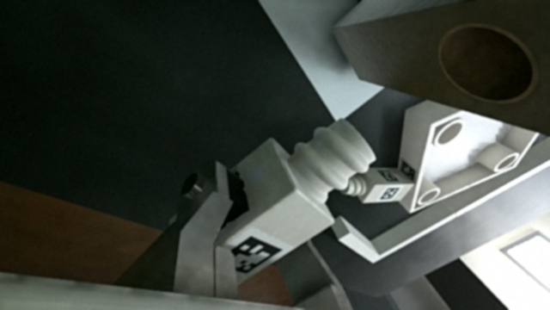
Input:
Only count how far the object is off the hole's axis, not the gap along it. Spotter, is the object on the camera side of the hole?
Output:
No
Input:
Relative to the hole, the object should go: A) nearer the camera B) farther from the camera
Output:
A
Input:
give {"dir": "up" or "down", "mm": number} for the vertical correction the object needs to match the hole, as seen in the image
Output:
{"dir": "down", "mm": 4.3}
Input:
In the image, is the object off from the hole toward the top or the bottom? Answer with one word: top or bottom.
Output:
top
